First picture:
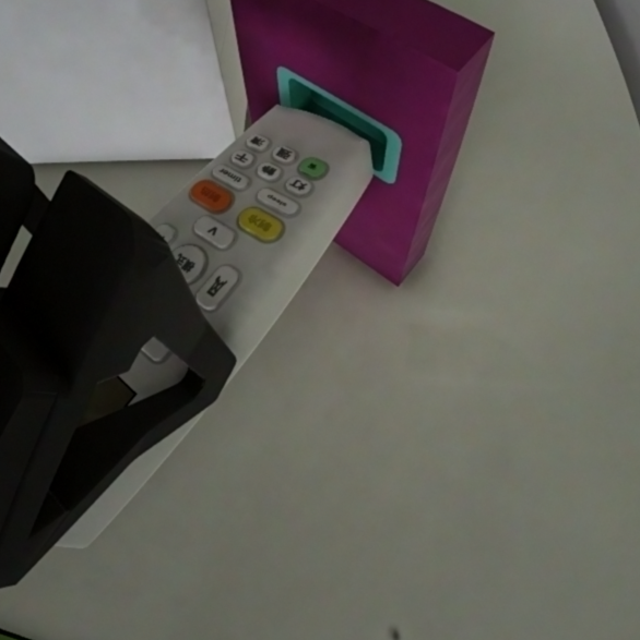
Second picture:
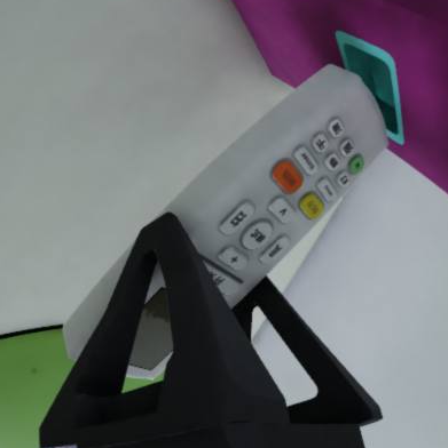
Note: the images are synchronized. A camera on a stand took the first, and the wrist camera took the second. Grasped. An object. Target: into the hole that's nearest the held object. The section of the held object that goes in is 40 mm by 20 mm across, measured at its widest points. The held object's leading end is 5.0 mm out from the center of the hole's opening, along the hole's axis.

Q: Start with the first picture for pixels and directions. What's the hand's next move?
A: Swing the object's rear end 4° toward the top of the picture, pivoting on its leading end. Turn it 9° clockwise, as seen from its rear end. Move the object 1.0 mm toward the top of the picture. Then guide it straight in.

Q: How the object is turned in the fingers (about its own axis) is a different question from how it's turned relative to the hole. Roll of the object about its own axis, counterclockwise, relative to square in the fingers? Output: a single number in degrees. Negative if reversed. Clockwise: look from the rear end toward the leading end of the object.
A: -1

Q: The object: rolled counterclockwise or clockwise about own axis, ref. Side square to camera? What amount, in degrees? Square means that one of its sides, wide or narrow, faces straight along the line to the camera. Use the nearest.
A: Counterclockwise, 35°
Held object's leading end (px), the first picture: [328, 135]
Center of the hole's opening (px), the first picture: [335, 124]
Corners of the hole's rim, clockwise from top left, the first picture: [287, 75], [388, 134], [382, 174], [291, 117]
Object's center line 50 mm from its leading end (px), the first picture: [231, 243]
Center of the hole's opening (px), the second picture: [373, 91]
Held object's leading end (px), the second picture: [365, 100]
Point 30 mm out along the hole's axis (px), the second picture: [319, 139]
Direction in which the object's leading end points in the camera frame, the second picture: [0.71, -0.70, -0.10]
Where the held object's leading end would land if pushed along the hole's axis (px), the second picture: [373, 93]
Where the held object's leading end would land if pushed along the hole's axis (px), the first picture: [337, 126]

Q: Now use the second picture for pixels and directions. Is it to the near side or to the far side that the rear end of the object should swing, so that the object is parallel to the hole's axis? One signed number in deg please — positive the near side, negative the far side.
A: 4

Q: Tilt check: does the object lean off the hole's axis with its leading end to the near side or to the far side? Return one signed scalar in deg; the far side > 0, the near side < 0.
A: -4
